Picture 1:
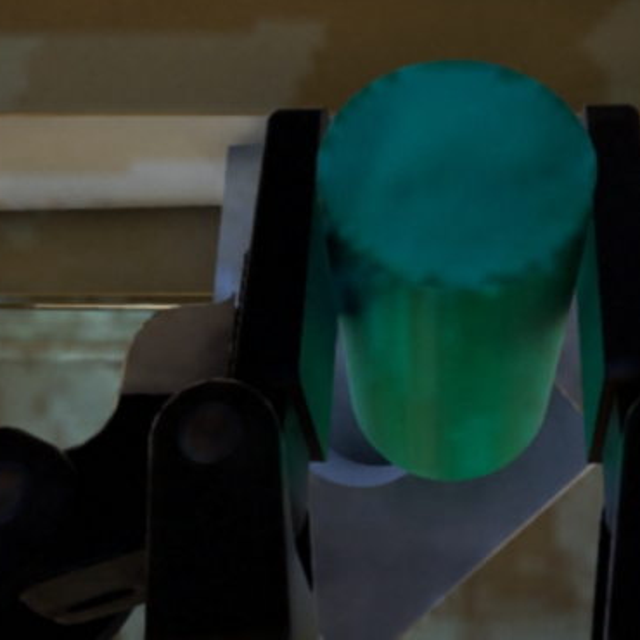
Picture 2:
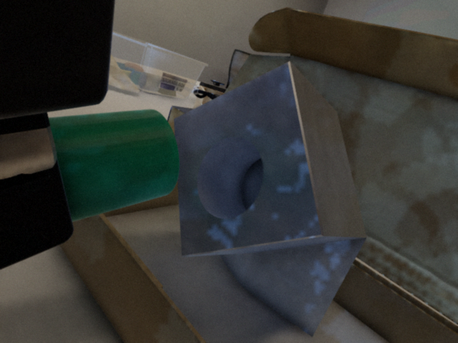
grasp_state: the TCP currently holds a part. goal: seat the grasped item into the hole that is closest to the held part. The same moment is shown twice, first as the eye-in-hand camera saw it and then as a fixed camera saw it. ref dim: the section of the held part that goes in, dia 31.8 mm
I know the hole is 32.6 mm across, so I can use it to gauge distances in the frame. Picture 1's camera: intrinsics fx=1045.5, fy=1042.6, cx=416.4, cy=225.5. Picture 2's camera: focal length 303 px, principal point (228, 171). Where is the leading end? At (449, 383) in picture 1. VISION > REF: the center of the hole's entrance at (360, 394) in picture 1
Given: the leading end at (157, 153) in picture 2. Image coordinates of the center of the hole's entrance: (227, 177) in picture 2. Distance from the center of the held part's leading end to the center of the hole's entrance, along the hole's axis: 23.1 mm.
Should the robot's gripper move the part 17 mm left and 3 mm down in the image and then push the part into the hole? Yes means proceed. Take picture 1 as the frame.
No. Tilt the part's back end 2.4° left and 25.2° down in the image, pivoting on its leading end. Then make that move, and push it straight in.
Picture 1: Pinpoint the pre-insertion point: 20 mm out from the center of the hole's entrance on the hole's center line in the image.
(346, 399)
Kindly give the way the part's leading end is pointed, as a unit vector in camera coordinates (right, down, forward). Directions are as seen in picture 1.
[0.01, 0.53, 0.85]
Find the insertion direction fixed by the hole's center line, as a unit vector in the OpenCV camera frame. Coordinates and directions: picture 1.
[0.06, 0.12, 0.99]
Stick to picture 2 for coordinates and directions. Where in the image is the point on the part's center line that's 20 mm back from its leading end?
(102, 162)
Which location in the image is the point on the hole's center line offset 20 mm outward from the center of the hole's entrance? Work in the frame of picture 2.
(193, 167)
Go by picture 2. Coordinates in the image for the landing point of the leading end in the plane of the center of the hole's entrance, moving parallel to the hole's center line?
(199, 165)
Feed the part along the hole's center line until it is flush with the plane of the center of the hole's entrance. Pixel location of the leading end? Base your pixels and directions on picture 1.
(452, 379)
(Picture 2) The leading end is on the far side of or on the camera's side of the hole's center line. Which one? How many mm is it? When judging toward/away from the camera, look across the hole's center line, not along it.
17 mm to the far side
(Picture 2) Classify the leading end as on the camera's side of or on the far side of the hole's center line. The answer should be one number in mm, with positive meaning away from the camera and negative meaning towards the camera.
17
